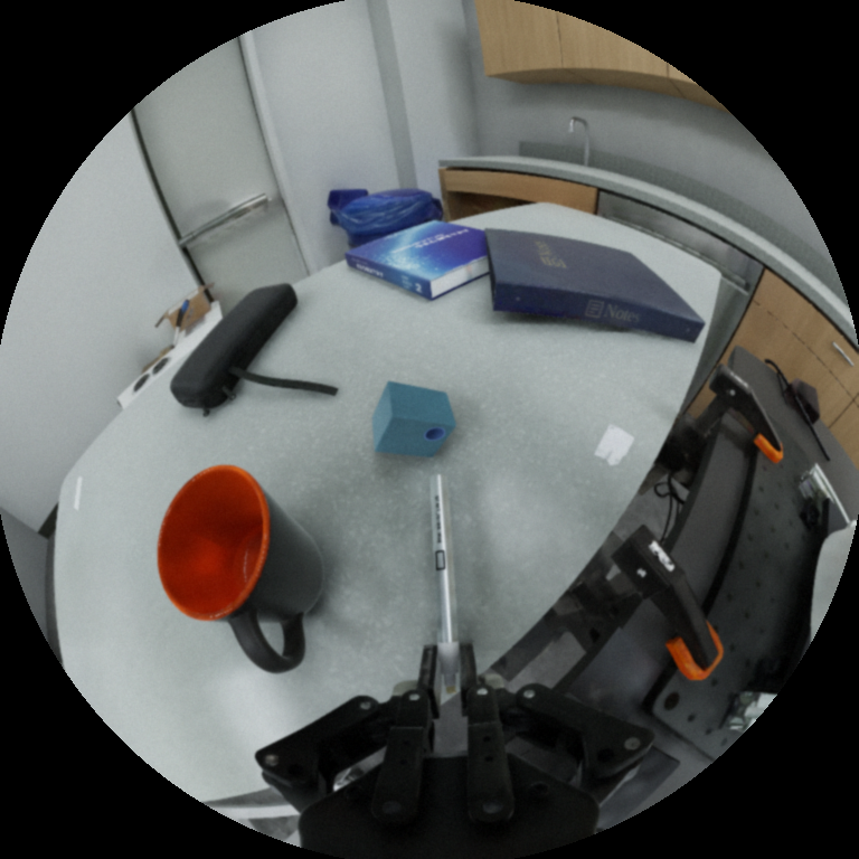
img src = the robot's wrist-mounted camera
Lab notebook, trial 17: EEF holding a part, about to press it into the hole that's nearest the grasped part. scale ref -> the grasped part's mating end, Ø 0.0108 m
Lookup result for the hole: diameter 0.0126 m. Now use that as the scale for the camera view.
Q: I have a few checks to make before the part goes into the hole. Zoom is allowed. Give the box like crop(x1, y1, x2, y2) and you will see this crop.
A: crop(380, 420, 520, 560)
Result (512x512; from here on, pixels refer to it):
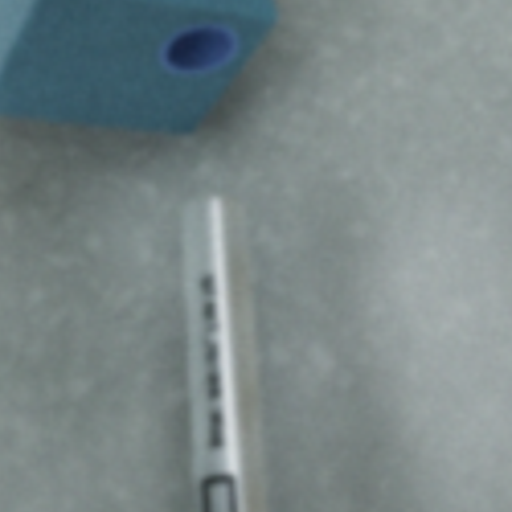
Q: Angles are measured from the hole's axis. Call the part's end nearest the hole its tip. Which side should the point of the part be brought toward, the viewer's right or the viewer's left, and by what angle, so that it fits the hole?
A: The viewer's left, 8°
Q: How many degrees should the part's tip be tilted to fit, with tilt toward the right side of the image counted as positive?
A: -8°
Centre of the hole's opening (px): [199, 49]
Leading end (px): [213, 206]
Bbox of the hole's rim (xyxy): [166, 28, 232, 70]
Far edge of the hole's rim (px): [203, 68]
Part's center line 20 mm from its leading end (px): [220, 316]
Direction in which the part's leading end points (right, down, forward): [-0.04, -0.81, 0.59]
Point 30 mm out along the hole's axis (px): [231, 187]
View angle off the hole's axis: 54°
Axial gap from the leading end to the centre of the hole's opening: 33 mm
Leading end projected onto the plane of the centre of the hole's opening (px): [179, 53]
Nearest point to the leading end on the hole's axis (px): [235, 202]
